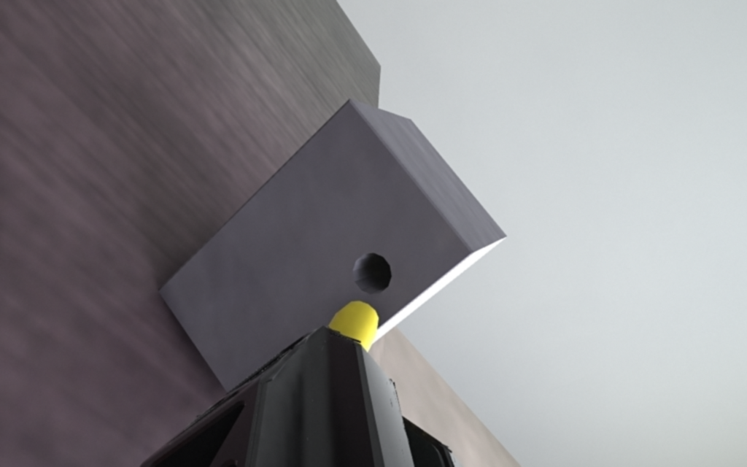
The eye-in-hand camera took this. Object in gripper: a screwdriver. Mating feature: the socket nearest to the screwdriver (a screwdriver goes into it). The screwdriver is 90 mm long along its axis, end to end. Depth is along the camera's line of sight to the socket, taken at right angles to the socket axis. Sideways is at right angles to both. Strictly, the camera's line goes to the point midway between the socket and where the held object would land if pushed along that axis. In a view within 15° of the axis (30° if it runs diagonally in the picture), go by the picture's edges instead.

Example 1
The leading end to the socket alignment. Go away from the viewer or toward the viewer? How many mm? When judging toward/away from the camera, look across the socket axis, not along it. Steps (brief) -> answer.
Leading end at (361, 314), socket at (371, 273)
Gap along the axis ≈ 20.9 mm
Pushed straight in, it lands at (398, 296)
Its miss has a component of 15.0 px toward the viewer
Scale that way ≈ 4.23 px/mm
Offset = 15.0 / 4.23 = 3.5 mm
Answer: away, 3.5 mm
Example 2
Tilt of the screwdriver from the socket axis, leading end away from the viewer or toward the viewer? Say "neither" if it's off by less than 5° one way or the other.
toward
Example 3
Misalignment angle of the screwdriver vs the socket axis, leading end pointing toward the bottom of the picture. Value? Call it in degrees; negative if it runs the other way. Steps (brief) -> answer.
Leading end at (361, 314)
10 mm back along its center line: (340, 352)
If it were straight, that would be at (339, 326)
The difference has a component of 24.6 px toward the bottom of the picture
At about 5.86 px/mm, that's 24.6 / 5.86 = 4.2 mm
Its rear end leans asin(4.2 / 10) = 25° that way, so its leading end points toward the top of the picture
Answer: -25
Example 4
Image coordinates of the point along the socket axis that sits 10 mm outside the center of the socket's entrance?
(354, 279)
